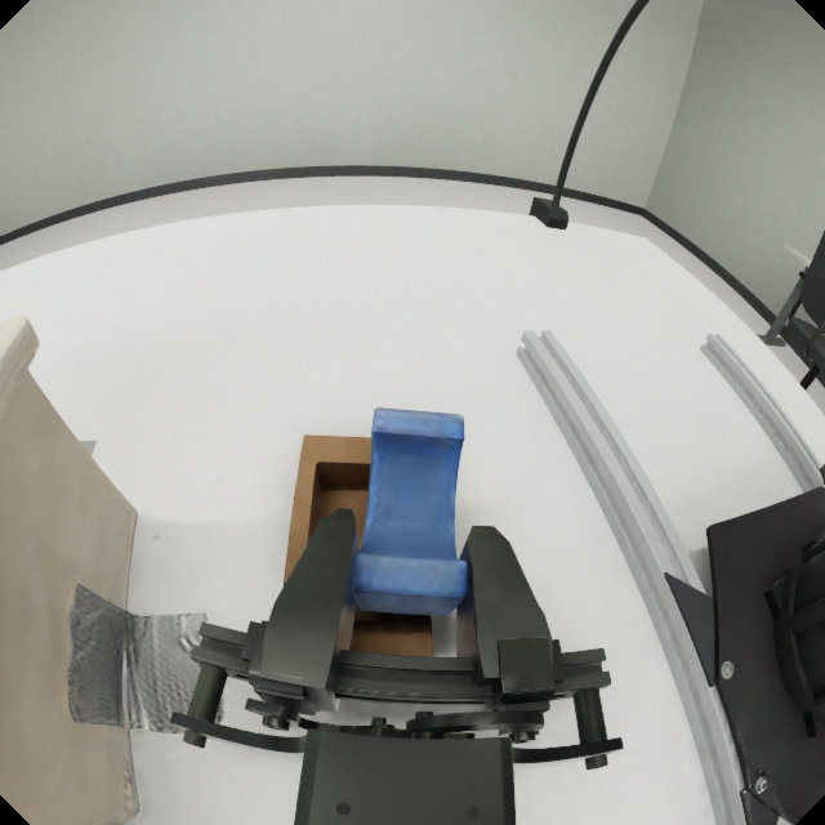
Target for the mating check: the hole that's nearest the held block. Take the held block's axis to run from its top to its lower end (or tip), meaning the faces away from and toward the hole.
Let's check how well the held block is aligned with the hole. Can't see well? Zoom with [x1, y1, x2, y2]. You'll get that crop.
[190, 350, 560, 720]
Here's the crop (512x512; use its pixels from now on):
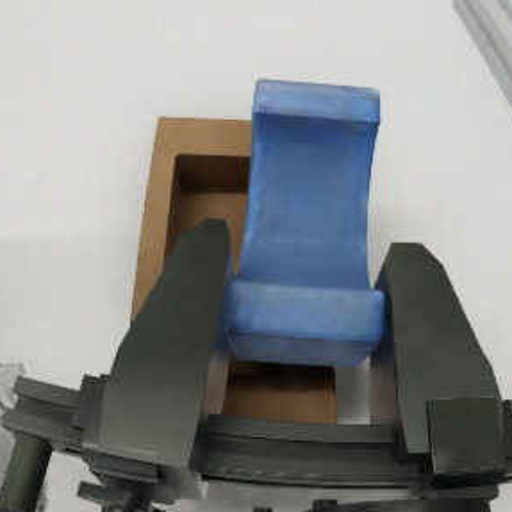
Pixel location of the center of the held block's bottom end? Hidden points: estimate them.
(303, 248)
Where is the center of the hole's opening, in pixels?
(224, 255)
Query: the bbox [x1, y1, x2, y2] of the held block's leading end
[232, 143, 362, 368]
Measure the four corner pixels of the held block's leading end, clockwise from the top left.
(257, 143), (362, 152), (360, 368), (232, 359)
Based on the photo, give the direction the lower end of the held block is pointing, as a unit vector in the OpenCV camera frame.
[-0.07, 0.63, 0.78]
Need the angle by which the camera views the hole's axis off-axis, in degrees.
23
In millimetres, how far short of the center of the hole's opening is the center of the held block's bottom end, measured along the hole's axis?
3 mm
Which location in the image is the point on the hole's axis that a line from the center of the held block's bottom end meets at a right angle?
(224, 249)
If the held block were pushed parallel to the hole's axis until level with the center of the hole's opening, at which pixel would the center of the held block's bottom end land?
(302, 253)
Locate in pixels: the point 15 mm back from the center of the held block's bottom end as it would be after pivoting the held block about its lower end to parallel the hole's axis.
(310, 221)
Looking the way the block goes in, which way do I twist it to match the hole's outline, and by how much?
Counterclockwise, 5°
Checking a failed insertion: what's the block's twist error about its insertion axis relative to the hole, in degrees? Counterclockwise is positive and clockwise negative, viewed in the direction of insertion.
-5°
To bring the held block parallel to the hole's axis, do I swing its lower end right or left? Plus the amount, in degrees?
2° left
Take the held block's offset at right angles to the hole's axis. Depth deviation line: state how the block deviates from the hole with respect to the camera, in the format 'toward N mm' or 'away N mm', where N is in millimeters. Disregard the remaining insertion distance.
away 2 mm
